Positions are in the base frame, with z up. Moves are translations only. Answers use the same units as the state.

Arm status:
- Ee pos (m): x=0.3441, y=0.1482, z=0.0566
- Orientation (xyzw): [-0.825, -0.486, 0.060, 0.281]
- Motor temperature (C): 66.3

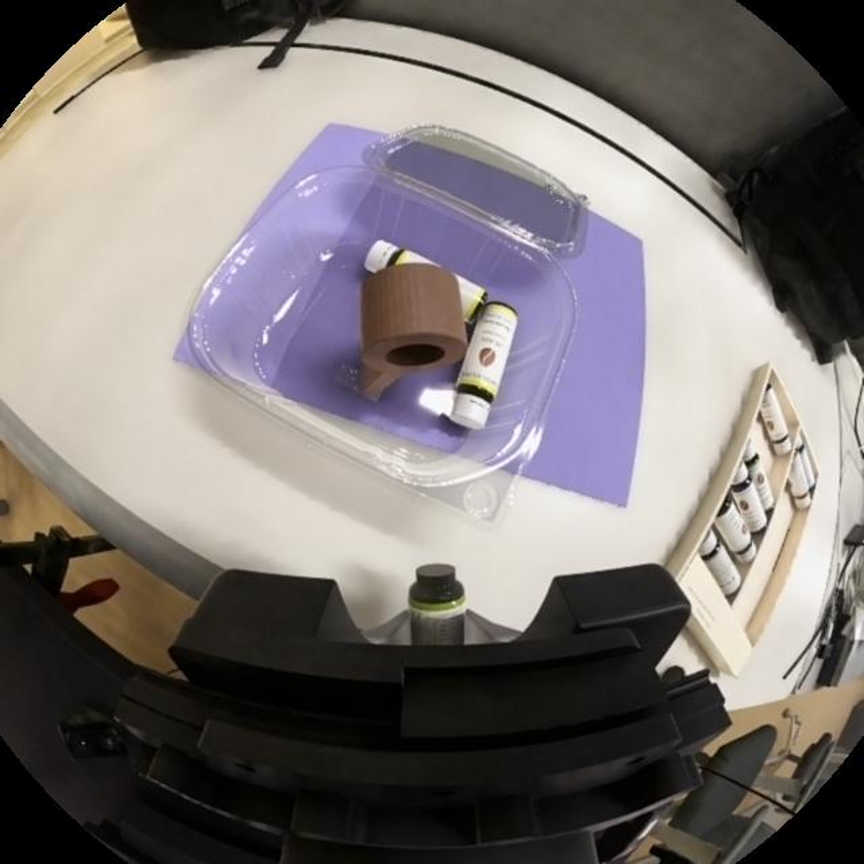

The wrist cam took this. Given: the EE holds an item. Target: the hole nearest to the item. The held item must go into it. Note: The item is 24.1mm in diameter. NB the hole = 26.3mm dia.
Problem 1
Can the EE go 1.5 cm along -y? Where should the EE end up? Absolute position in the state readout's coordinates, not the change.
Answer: x=0.3441, y=0.1332, z=0.0566
